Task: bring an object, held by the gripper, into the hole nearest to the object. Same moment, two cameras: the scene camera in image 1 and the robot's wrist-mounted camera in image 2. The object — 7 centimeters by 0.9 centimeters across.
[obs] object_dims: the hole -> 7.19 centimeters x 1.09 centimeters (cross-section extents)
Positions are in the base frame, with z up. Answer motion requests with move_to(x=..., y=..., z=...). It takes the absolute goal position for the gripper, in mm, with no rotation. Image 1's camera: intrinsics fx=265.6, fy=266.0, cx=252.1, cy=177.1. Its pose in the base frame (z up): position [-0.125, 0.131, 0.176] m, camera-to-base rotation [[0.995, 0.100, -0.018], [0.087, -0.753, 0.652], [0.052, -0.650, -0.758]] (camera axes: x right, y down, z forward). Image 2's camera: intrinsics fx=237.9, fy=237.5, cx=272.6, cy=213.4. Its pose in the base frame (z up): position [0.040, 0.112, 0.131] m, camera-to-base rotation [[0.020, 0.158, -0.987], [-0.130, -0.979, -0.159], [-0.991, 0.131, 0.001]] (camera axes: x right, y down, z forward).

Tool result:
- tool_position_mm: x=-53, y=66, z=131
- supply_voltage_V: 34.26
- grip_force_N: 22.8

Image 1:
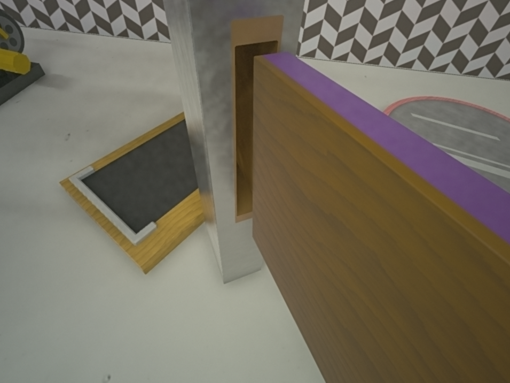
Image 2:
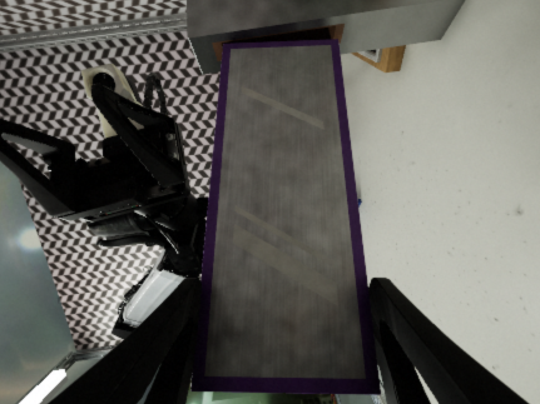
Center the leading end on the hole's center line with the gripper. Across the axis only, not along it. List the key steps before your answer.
Now at x=-53, y=66, z=131
Move by x=-2, y=-1, z=0
x: -53 - 2 = -55
y: 66 - 1 = 65
z: 131 + 0 = 131
=> move_to(x=-55, y=65, z=131)
